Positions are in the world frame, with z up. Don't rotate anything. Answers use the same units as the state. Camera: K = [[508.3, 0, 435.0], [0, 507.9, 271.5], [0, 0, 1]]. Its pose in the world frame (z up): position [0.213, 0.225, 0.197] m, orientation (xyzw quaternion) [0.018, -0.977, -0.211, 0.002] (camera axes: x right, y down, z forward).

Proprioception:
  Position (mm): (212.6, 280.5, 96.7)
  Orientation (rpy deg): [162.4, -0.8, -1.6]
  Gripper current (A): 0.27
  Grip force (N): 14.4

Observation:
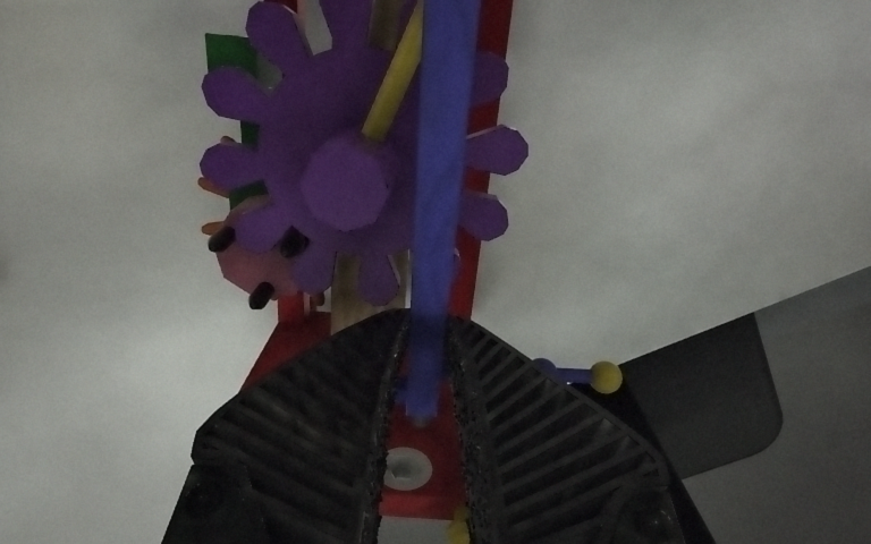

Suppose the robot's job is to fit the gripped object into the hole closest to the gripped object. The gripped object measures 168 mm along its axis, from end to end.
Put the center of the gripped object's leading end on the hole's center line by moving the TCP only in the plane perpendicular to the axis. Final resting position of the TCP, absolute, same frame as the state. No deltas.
(216.0, 280.4, 104.4)
